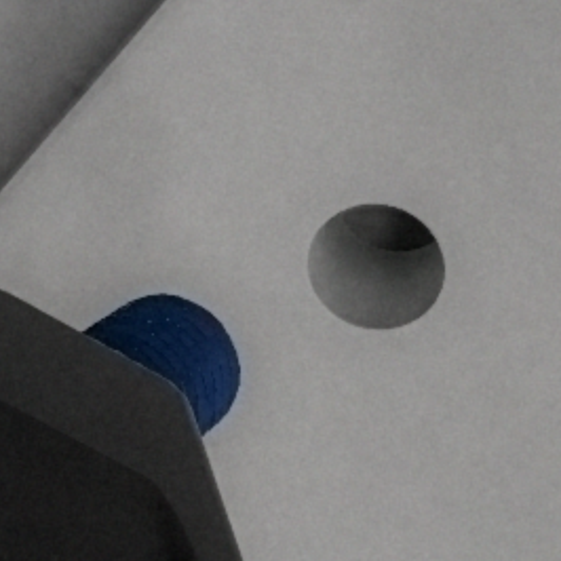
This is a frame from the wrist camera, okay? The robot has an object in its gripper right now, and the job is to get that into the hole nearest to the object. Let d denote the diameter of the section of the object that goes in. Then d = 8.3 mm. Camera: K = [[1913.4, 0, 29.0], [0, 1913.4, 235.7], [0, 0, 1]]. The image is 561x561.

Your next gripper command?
Swing the object's rear end 12 deg to the right and 4 deg away from the viewer, pivoting on its leading end. Move the object 9.3 mm to the right and 1.8 mm away from the viewer. Then guide it straight in.
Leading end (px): (170, 364)
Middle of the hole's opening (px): (375, 268)
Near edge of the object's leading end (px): (196, 299)
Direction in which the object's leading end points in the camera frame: [0.44, -0.22, 0.87]
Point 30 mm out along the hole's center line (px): (309, 481)
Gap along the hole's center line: 26.9 mm
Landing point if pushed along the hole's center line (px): (254, 195)
